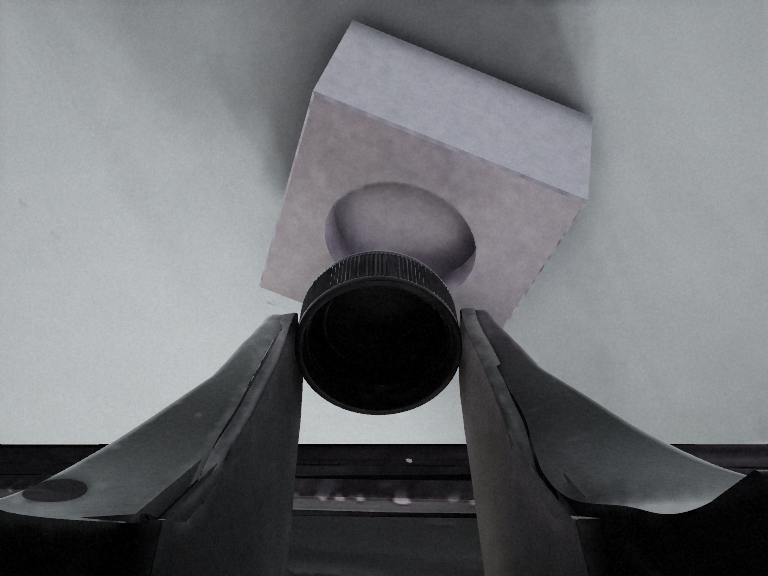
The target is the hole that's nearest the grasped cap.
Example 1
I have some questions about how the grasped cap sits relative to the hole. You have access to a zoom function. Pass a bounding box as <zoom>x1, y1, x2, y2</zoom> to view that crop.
<zoom>260, 120, 580, 440</zoom>
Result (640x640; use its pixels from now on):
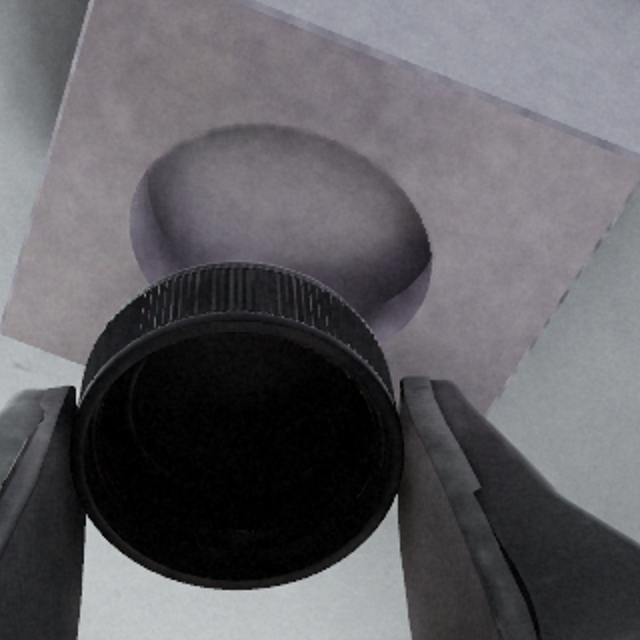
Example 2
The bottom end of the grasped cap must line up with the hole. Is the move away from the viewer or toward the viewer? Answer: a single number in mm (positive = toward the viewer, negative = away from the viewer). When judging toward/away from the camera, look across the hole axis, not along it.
2
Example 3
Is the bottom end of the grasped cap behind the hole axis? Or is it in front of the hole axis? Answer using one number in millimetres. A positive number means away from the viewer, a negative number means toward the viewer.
2
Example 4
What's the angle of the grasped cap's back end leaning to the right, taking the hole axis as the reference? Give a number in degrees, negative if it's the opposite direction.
10
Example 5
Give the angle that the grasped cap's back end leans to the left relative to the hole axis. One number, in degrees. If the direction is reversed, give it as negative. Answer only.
-10
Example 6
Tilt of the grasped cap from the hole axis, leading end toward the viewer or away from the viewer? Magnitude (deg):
15° away
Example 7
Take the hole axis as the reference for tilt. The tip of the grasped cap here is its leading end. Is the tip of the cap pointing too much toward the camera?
No
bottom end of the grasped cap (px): x=237, y=386
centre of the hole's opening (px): x=277, y=250
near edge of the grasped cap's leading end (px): x=270, y=257
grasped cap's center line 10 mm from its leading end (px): x=236, y=446
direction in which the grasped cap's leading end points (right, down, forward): [-0.01, -0.52, 0.85]
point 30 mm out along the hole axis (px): x=210, y=461
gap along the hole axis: 19 mm
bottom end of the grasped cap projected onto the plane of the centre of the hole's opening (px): x=276, y=262
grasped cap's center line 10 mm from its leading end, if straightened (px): x=212, y=462
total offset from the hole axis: 2 mm
